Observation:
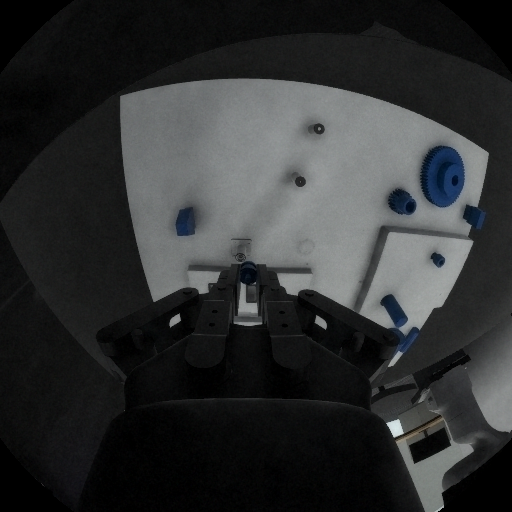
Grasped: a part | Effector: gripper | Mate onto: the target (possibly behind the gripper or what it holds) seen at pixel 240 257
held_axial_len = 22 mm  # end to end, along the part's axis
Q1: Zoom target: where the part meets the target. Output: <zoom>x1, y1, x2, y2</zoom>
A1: <zoom>190, 220, 290, 320</zoom>
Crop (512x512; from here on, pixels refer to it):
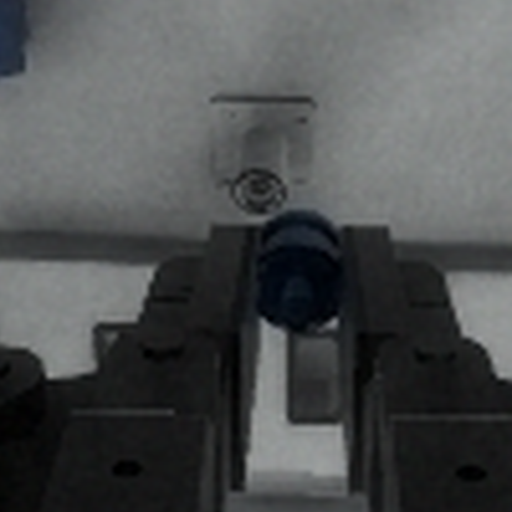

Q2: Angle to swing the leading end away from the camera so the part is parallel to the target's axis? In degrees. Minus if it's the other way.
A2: -15

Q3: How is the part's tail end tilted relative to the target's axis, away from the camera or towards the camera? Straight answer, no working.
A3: towards

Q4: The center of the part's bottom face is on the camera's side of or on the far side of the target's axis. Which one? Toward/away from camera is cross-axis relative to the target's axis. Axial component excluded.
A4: far side

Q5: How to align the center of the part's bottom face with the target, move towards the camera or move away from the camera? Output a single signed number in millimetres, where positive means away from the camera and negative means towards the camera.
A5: -3.0
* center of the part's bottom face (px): [297, 253]
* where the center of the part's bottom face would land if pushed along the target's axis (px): [299, 213]
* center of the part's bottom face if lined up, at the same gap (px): [254, 233]
